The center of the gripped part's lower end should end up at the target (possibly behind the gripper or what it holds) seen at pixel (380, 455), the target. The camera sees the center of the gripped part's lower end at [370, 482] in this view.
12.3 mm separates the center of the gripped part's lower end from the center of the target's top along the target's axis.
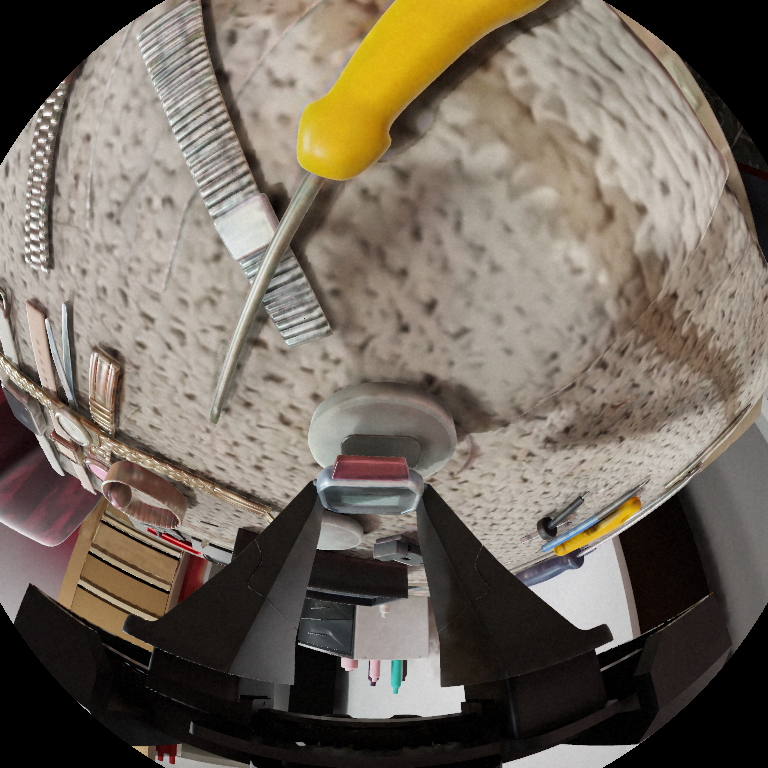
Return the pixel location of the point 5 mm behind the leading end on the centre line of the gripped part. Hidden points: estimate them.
[369, 495]
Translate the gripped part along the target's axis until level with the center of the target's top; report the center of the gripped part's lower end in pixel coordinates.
[371, 454]
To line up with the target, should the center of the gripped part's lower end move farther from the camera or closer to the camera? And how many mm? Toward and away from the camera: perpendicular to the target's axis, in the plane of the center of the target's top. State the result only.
0.7 mm farther
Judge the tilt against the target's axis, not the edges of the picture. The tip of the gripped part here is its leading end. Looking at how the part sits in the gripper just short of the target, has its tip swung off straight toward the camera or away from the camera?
Its tip has swung 5° toward the camera.
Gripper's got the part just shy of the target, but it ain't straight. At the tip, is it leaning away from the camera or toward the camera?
Toward
